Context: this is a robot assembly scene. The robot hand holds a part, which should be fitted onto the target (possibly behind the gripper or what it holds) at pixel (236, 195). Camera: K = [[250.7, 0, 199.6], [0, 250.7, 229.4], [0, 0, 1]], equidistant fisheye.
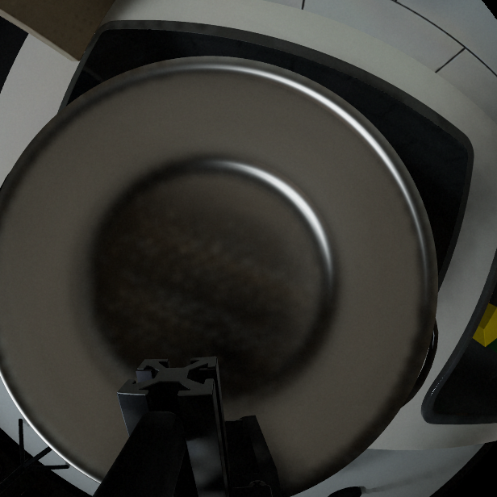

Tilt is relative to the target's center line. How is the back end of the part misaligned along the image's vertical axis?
Tilted up

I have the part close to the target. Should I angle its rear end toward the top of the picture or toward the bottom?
Bottom

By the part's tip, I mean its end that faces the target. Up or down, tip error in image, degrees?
Down 16°

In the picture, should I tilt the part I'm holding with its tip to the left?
No

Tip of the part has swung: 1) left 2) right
1

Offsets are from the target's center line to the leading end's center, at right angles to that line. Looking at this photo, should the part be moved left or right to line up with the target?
It should be moved right.

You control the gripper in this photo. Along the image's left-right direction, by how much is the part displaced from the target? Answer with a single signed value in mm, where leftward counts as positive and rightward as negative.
+9 mm

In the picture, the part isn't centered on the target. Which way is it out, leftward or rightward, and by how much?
Leftward, 9 mm

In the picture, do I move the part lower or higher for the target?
Move it higher in the picture.

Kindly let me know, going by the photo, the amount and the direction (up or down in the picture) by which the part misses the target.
Down, 37 mm

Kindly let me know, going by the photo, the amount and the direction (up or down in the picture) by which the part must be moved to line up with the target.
Up, 37 mm
